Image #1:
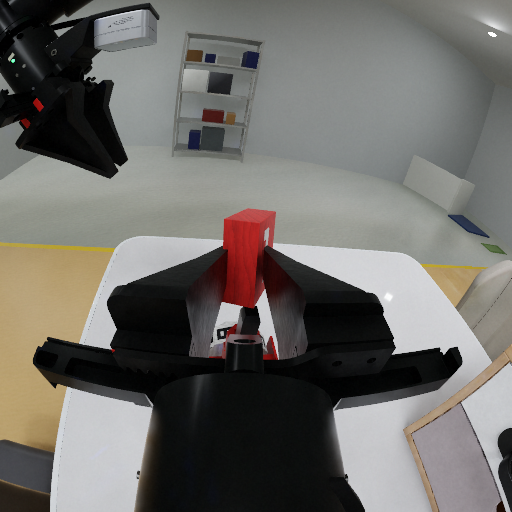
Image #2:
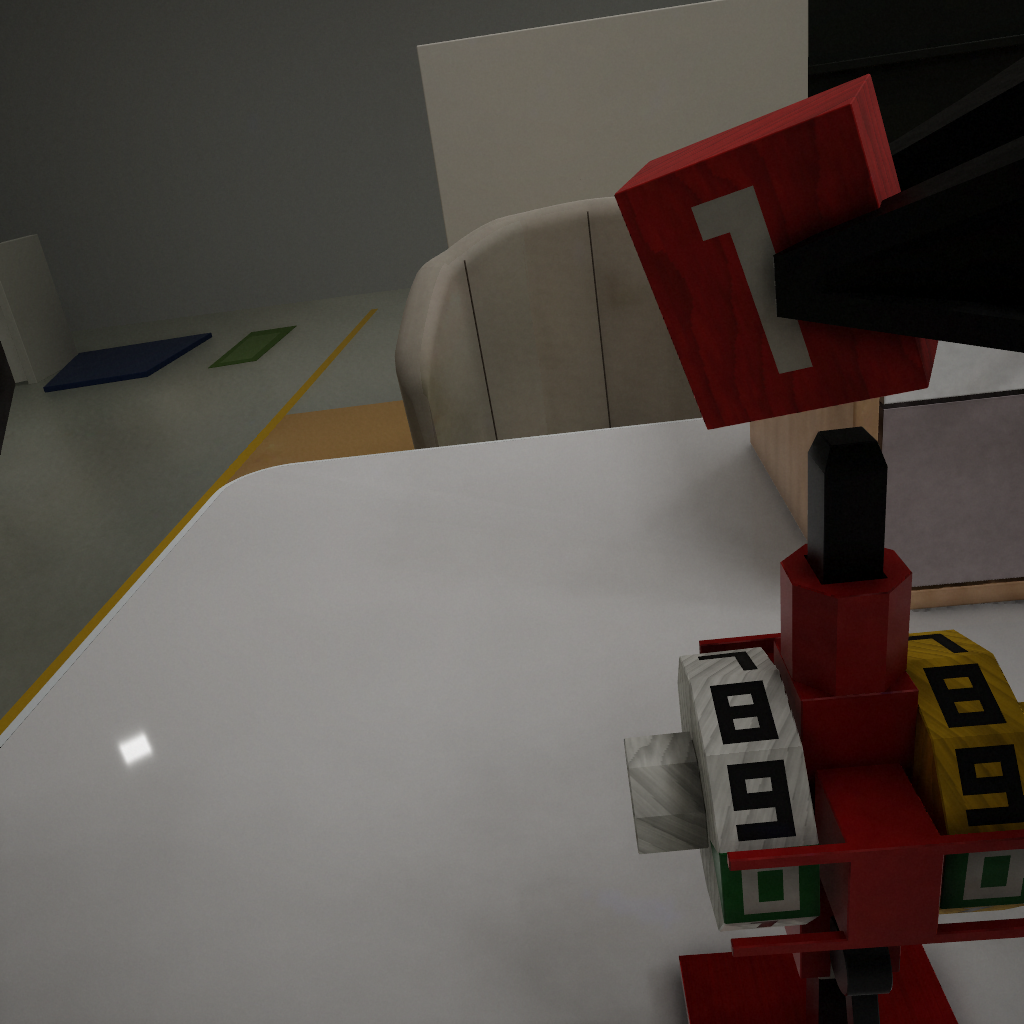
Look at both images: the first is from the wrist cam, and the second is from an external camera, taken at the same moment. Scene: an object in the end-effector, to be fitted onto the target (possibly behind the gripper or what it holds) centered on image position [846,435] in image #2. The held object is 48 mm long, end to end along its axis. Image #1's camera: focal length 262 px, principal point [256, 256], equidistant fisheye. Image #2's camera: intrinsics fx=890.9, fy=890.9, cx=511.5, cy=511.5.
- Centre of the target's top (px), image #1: [251, 310]
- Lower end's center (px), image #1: [247, 290]
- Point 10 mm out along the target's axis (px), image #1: [254, 299]
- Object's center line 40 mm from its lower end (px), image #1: [251, 228]
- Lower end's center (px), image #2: [819, 386]
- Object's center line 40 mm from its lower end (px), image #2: [752, 181]
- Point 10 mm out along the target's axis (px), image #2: [847, 386]
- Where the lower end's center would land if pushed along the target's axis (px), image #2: [819, 445]
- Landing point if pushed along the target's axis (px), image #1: [245, 303]
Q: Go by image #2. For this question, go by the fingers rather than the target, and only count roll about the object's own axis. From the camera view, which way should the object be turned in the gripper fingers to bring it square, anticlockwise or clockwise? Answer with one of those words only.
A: anticlockwise
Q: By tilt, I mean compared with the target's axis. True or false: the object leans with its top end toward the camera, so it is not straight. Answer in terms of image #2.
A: True
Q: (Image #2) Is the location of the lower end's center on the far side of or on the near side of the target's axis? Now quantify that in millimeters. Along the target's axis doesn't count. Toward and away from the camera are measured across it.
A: Near side, 5.2 mm
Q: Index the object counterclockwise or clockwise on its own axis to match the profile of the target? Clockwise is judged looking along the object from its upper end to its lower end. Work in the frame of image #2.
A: Counterclockwise
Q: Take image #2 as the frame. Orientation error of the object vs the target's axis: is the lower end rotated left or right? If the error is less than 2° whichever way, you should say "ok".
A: Right
